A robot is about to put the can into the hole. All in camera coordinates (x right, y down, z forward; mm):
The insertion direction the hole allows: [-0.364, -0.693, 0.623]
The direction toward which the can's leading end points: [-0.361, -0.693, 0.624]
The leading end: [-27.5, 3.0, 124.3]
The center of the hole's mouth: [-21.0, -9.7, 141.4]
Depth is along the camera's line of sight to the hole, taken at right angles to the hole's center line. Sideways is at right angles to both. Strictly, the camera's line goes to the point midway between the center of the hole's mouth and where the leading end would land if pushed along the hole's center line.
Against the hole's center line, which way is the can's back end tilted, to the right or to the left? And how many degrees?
0 degrees
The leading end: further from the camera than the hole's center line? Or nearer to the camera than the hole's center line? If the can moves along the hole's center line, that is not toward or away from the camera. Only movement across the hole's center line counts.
nearer
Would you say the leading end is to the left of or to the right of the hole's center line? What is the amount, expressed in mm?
13.2 mm left
